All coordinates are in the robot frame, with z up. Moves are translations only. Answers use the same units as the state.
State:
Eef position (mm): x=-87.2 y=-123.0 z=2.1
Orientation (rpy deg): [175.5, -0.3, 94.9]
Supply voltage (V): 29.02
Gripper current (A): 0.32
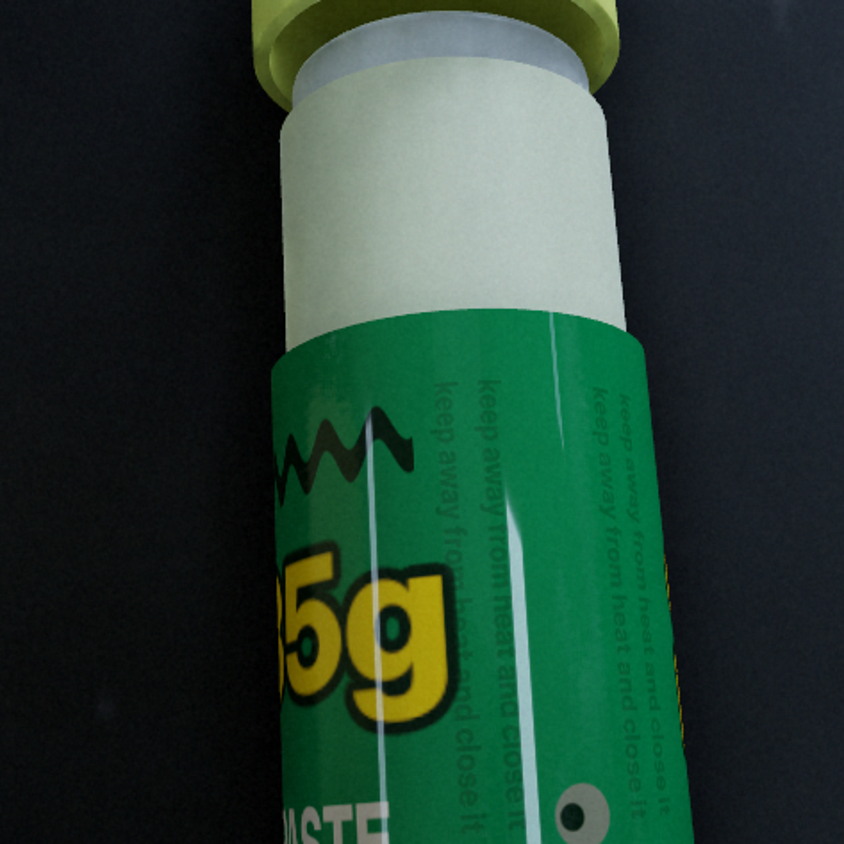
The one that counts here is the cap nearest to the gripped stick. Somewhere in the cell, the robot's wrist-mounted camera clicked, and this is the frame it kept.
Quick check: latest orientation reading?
[175.5, -0.3, 94.9]

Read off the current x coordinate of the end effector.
-87.2
